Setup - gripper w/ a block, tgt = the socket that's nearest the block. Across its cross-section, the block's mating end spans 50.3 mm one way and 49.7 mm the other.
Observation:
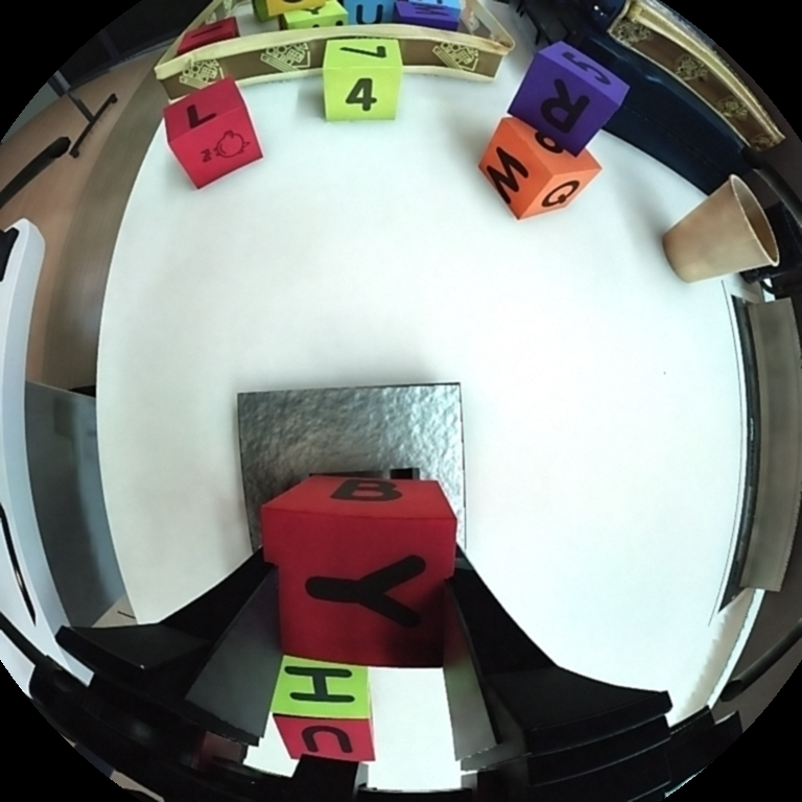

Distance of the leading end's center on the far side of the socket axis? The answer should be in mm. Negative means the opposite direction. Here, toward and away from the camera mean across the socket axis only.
+1

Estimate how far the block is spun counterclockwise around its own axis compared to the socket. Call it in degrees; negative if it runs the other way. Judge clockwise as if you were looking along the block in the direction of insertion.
-4.7

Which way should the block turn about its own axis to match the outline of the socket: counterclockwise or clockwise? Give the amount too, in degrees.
counterclockwise, 4.7°

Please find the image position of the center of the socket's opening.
(363, 527)

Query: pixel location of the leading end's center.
(373, 536)

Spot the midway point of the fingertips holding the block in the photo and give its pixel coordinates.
(367, 533)

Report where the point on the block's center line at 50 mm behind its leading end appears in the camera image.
(356, 599)

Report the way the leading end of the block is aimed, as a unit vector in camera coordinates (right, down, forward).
[0.01, 0.05, 1.00]

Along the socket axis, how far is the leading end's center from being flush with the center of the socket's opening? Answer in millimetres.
9 mm

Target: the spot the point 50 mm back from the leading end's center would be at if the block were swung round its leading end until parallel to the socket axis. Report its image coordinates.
(380, 600)

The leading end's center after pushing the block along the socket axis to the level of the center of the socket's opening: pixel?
(373, 529)
